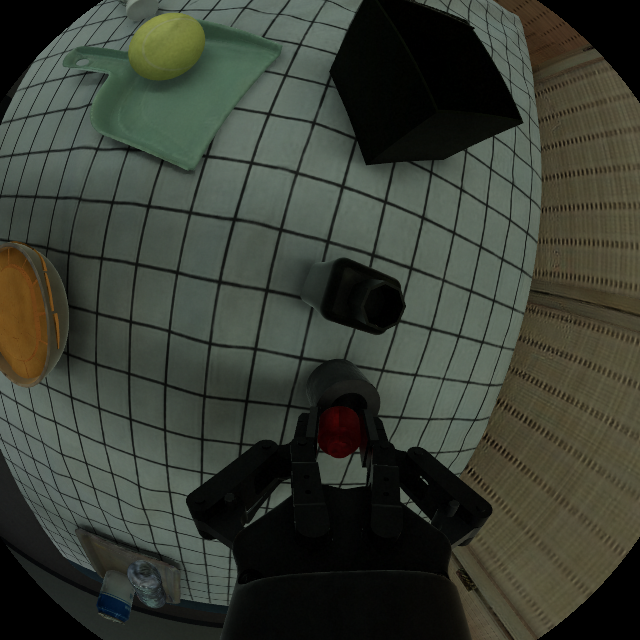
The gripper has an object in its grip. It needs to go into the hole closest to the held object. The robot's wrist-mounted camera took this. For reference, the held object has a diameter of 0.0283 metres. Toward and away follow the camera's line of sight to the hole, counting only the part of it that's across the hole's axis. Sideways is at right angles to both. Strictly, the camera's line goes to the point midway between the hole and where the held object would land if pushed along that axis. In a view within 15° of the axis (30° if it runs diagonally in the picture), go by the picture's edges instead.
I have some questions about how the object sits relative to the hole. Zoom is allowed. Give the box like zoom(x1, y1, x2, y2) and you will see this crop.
zoom(290, 370, 390, 470)
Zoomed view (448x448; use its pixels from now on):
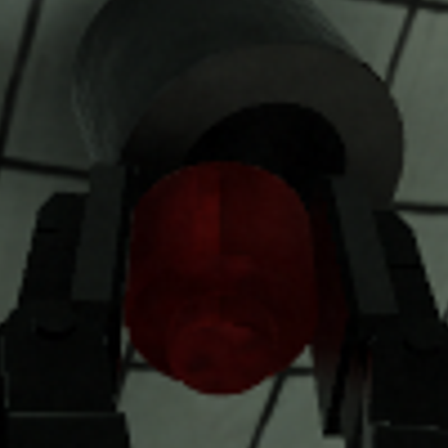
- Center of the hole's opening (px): (263, 180)
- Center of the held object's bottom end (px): (219, 233)
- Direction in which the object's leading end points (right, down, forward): [0.04, -0.26, 0.96]
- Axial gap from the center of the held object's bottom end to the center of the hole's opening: 10 mm
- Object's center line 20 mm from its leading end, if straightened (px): (255, 307)
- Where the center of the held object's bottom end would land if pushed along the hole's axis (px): (203, 200)
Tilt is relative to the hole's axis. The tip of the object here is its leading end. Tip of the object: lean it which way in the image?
Left
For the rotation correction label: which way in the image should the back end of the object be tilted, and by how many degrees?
Right, 14°
